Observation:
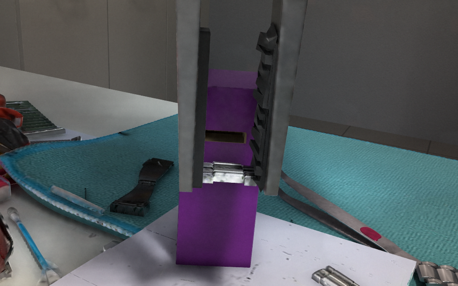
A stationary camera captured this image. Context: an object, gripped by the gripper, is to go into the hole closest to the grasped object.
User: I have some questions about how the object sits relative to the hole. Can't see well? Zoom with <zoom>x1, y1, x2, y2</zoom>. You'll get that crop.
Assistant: <zoom>190, 100, 300, 210</zoom>
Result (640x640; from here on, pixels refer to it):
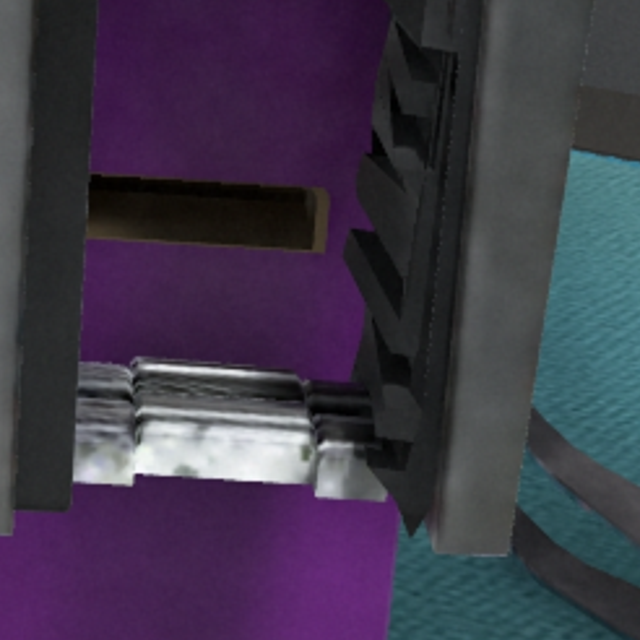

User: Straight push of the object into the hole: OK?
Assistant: No. Swing the object's rear end 6° away from the viewer, pivoting on its leading end. Shift the object 1.8 mm to the left and 2.1 mm toward the viewer. Then slide it straight in.

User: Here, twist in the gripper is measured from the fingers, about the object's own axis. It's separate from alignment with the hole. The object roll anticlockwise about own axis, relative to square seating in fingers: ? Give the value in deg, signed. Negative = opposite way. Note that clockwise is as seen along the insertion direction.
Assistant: -1

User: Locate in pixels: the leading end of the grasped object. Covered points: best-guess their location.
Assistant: (211, 379)

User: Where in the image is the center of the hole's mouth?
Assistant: (174, 210)

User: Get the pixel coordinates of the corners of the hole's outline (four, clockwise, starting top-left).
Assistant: (34, 171), (318, 189), (312, 250), (31, 232)

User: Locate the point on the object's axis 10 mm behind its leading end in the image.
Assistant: (220, 432)

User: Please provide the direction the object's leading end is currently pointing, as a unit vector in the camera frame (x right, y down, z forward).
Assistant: [-0.05, -0.25, 0.97]

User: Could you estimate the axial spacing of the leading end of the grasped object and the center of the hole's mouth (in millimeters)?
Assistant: 24.0

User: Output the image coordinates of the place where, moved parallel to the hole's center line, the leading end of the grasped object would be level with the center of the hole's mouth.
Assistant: (203, 239)

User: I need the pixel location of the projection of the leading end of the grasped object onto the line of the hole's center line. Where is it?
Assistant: (178, 347)
